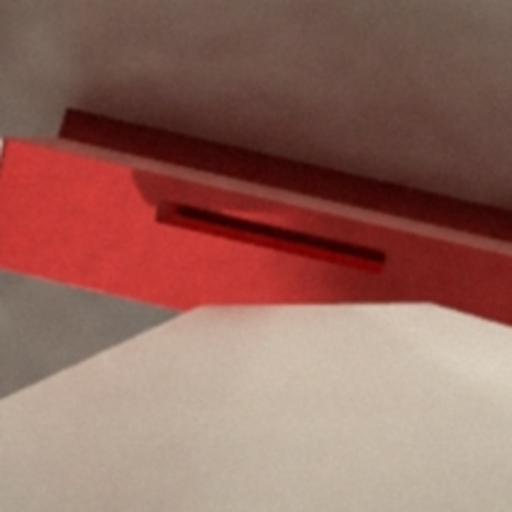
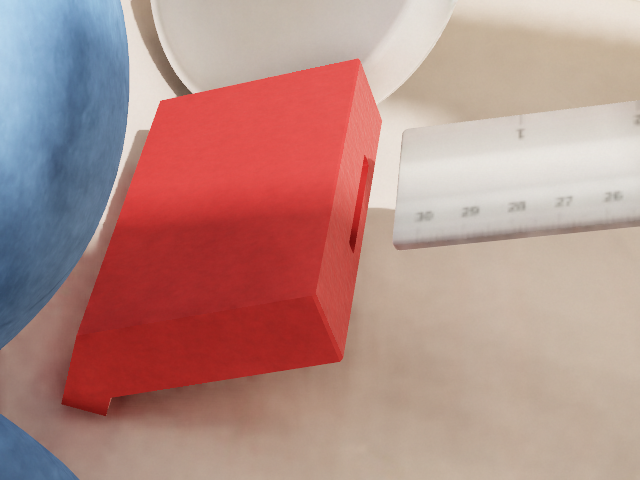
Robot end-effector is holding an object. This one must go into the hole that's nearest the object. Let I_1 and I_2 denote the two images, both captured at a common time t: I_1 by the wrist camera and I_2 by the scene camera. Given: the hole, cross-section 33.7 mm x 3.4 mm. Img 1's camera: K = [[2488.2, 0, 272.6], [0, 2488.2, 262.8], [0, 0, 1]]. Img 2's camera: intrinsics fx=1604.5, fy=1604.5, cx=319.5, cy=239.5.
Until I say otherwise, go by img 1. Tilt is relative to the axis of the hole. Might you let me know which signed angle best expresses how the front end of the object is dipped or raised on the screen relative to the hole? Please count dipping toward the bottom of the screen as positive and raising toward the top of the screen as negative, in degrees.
+2.8°
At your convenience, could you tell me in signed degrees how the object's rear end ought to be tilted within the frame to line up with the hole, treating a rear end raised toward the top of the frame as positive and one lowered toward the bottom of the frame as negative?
-2.8°
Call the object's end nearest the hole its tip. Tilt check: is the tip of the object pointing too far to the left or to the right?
left
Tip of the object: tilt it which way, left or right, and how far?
3.0° to the right
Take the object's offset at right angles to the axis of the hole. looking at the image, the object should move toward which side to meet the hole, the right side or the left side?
the left side
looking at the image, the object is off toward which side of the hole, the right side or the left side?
the right side
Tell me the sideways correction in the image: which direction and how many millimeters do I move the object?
Left, 7.1 mm
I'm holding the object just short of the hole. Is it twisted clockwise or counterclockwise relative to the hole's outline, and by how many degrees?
Counterclockwise, 13.7 degrees.
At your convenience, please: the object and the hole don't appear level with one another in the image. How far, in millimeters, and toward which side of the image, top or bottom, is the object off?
Toward the bottom, 10.1 mm
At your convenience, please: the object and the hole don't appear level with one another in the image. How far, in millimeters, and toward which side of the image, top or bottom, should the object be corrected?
Toward the top, 10.1 mm
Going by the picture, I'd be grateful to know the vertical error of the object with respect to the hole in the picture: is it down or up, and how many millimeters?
Down, 10.1 mm
